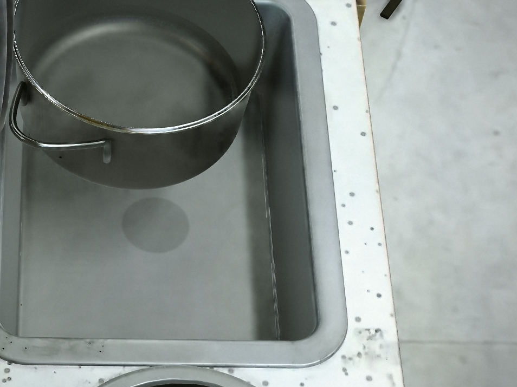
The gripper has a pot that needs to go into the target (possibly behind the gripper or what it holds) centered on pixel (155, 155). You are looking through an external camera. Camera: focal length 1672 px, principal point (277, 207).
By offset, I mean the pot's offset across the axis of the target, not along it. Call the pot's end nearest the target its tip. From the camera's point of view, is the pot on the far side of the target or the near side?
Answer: The far side
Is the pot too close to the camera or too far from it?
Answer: Too far
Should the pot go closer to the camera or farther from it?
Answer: Closer
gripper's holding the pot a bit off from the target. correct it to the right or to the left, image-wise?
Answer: to the right
